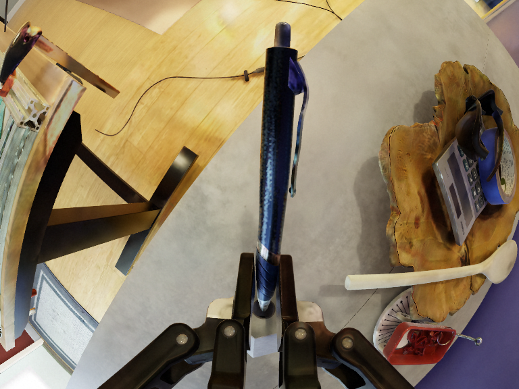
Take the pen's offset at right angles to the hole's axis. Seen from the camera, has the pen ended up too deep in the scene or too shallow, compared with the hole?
Too shallow

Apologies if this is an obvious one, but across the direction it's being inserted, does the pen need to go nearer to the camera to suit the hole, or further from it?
further

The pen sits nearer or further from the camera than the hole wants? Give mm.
Nearer, 1.6 mm.

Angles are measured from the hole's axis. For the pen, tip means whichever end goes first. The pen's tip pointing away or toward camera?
toward
